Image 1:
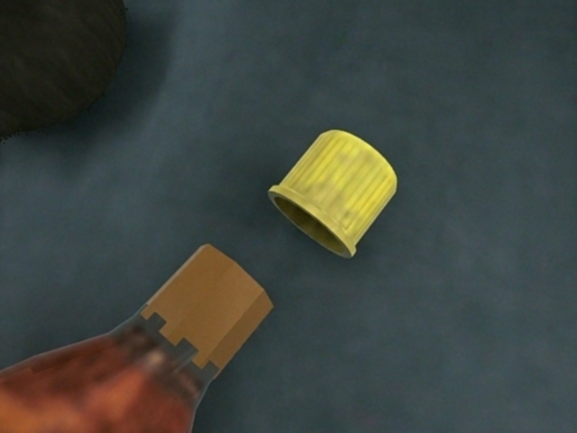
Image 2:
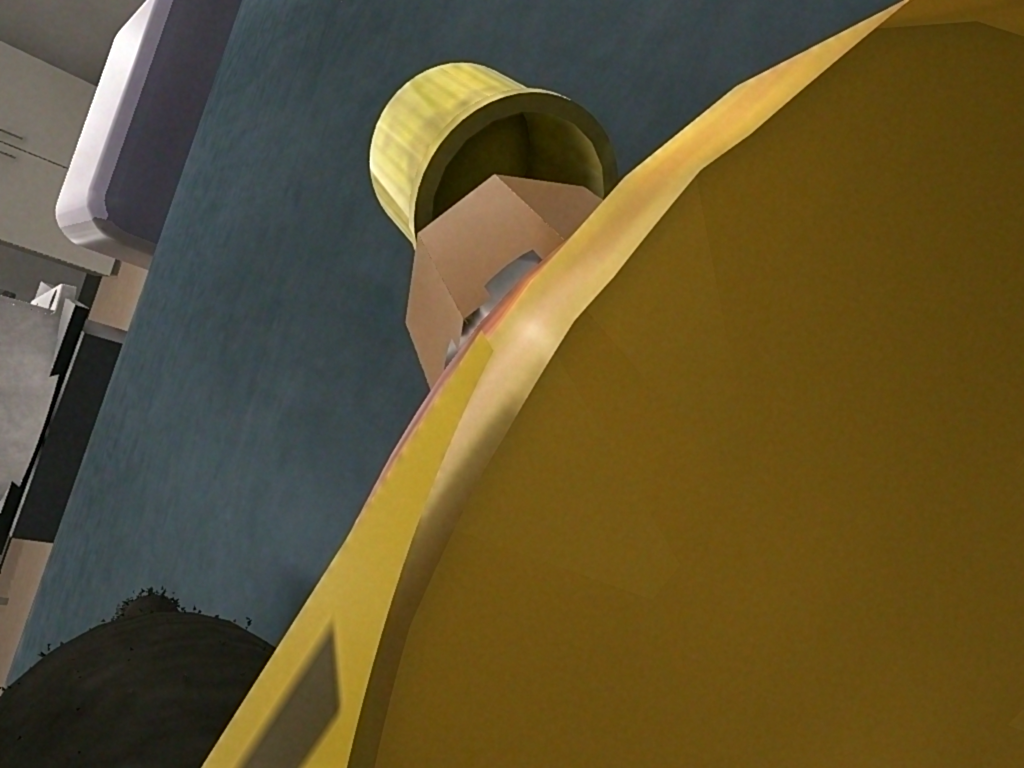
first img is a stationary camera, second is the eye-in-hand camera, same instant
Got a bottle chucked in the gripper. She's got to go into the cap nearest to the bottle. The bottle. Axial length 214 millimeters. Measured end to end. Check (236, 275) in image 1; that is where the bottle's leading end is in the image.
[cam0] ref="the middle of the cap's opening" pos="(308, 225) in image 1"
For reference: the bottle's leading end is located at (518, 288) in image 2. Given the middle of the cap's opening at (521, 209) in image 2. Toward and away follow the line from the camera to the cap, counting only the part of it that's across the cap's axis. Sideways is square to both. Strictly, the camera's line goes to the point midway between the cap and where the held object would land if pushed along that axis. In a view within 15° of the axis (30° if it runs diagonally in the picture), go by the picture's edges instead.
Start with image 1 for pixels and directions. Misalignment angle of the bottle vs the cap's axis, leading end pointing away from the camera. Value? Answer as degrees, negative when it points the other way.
12

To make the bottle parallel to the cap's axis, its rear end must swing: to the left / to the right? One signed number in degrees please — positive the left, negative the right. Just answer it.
-2

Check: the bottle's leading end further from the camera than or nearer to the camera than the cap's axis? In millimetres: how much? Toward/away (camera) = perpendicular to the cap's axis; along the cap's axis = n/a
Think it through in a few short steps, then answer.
Image 1: leading end at (236, 275), cap at (308, 225)
Image 2: leading end at (518, 288), cap at (521, 209)
Let g be the gap along the axis, d the offset away from image 1's camera, and s the offset to the right in image 1
s ≈ -7.3 mm
In image 1 it looks 23.3 mm out along the axis: 0.98 g + 0.18 d + 0.01 s = 23.3
In image 2 it looks 5.2 mm out along the axis: 0.56 g + 0.83 d + 0.02 s = 5.2
Solving: g = 25.9 mm, d = -11.0 mm
=> nearer, 11.0 mm

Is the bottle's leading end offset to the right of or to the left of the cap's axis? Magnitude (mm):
left, 7.3 mm
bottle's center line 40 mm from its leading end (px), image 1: (126, 400)
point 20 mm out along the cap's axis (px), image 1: (268, 275)
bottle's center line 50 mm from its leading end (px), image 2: (747, 590)
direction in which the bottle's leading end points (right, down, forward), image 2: [-0.26, -0.46, 0.85]
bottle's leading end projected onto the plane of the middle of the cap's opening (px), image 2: (437, 209)
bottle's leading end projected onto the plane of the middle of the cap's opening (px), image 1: (293, 204)
